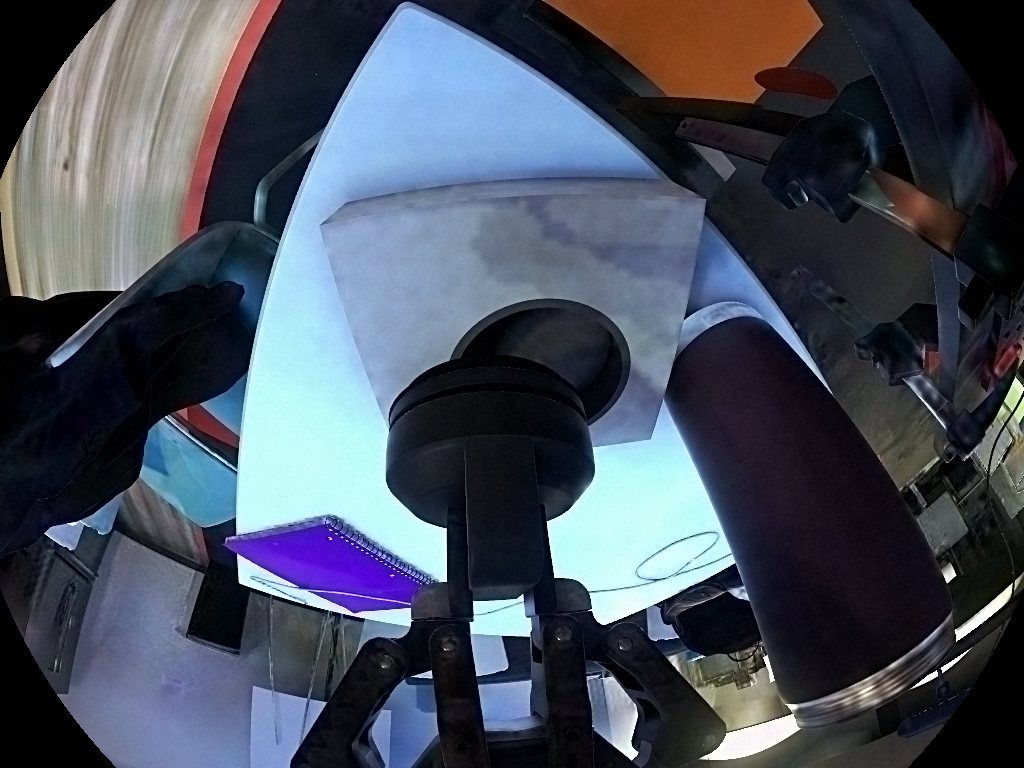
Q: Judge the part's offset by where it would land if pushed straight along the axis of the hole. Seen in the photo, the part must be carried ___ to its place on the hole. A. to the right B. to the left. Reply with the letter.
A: A
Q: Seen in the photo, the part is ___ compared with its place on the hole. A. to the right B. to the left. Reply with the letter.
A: B
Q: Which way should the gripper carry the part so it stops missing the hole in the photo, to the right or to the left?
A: It should carry it to the right.
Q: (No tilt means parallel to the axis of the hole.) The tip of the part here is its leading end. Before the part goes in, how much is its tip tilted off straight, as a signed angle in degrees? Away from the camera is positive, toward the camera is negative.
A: -11°
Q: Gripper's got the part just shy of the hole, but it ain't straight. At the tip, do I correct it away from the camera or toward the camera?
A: Away
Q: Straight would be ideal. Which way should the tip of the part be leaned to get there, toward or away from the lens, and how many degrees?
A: Away from the lens, 11°
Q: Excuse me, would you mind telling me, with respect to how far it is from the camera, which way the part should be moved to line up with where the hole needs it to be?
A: Farther from the camera
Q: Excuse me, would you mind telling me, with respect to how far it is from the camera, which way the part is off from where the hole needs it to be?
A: Too near the camera
